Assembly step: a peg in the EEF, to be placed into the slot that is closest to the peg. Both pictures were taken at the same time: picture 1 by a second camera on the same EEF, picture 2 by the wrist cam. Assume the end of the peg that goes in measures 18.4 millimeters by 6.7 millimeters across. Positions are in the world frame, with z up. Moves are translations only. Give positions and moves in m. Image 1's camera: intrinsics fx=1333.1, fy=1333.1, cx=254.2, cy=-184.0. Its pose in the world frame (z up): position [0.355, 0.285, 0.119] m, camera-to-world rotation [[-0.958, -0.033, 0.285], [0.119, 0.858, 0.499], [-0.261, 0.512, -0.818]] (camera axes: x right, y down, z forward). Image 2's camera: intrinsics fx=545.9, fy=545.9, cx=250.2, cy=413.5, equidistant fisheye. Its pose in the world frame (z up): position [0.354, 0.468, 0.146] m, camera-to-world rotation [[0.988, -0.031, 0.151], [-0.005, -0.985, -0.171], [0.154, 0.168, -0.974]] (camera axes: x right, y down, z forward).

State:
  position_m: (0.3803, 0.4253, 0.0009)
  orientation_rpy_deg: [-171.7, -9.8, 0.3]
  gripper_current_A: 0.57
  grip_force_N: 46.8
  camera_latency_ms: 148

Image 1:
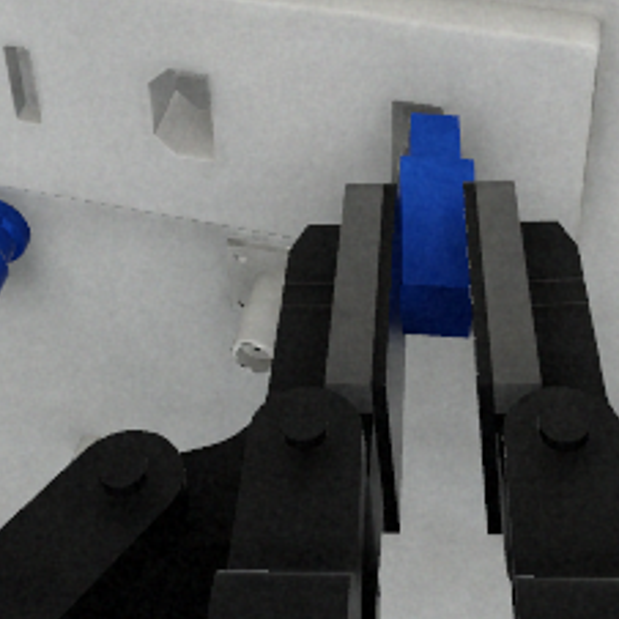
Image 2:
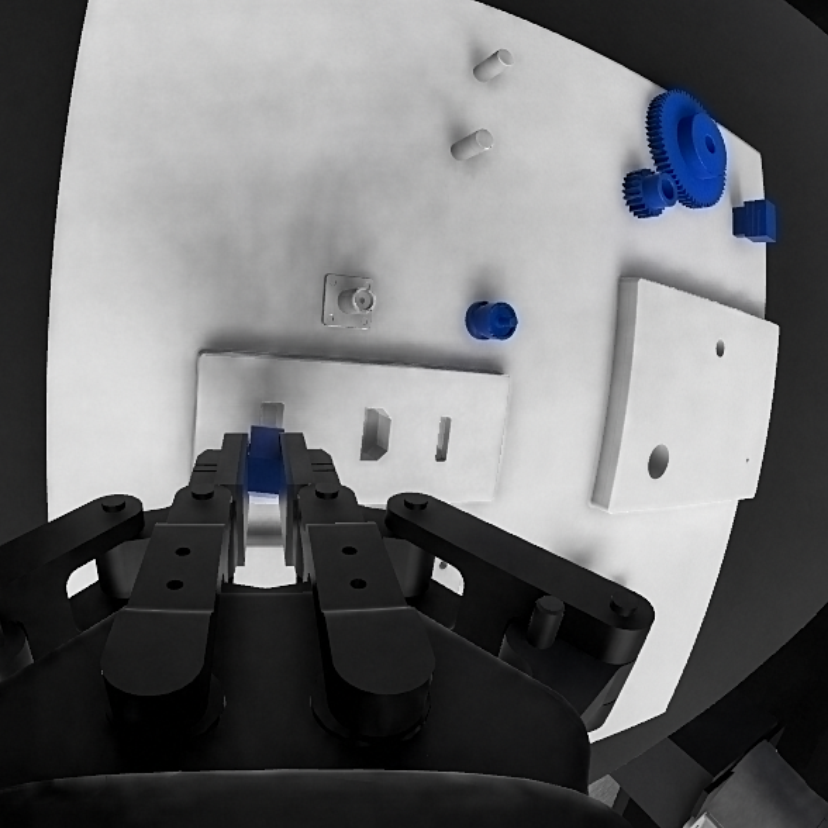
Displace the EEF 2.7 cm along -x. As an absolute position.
(0.3533, 0.4253, 0.0009)

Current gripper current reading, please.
0.57 A
